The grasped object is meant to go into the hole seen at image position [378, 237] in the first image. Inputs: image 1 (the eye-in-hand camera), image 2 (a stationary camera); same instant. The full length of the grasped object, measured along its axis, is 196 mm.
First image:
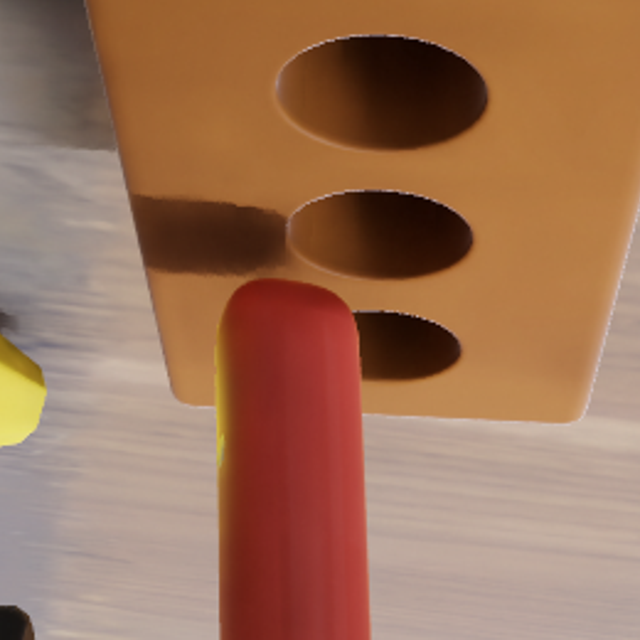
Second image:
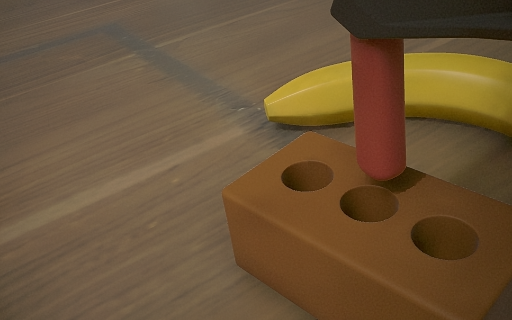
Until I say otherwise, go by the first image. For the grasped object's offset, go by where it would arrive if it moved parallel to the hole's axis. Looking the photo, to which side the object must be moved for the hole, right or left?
Right
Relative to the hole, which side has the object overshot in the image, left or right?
Left
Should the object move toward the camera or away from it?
toward
